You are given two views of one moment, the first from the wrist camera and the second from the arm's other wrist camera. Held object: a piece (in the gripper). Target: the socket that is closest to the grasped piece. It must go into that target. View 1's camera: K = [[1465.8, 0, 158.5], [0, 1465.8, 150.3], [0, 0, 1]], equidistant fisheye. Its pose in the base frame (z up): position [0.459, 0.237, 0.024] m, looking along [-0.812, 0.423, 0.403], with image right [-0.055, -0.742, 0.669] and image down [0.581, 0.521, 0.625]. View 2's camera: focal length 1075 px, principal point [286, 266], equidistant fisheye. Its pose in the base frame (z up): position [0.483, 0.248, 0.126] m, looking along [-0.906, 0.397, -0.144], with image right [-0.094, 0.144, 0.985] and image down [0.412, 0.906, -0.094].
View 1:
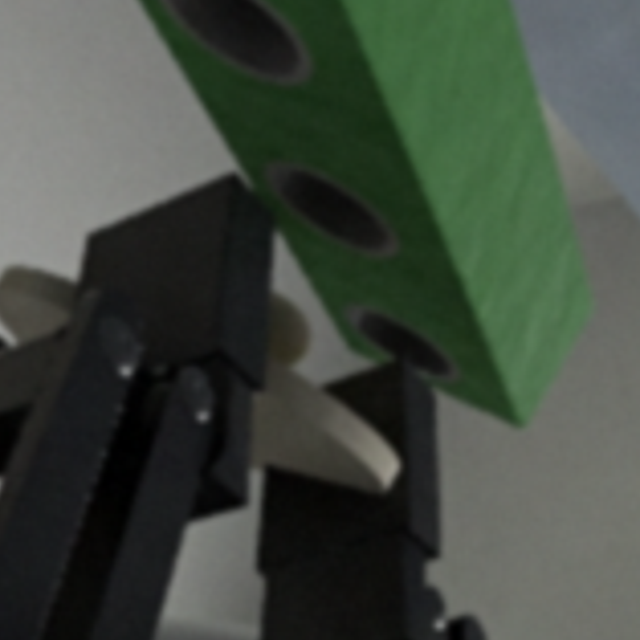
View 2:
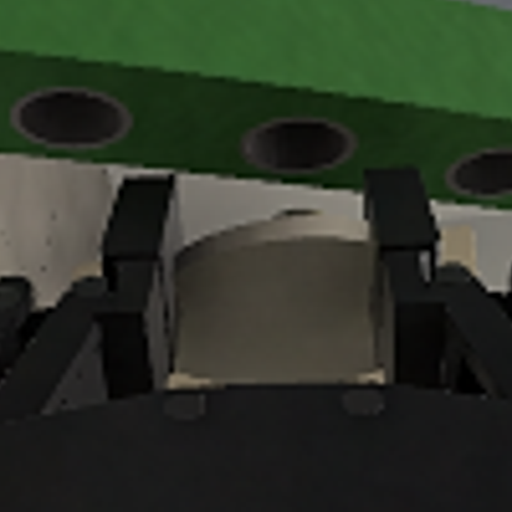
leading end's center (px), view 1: [272, 297]
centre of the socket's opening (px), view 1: [331, 210]
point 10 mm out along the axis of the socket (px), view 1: [283, 282]
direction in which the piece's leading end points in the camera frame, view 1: [0.49, -0.79, 0.37]
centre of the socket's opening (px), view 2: [297, 146]
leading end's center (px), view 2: [299, 220]
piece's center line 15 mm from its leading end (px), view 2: [304, 313]
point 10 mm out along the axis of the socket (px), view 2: [300, 206]
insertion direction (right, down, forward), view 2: [-0.03, -0.92, 0.38]
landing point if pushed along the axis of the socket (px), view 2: [296, 146]
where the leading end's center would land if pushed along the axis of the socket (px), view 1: [330, 209]
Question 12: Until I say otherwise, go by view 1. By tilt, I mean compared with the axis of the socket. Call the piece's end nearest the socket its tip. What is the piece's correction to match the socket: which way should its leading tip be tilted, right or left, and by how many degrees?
Right, 4 degrees
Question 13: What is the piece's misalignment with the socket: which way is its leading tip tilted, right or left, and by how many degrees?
Left, 4 degrees
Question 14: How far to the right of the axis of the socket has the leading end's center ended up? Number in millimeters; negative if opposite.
0
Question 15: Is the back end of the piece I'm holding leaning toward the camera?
Yes.
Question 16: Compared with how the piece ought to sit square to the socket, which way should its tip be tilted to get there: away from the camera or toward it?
Toward it
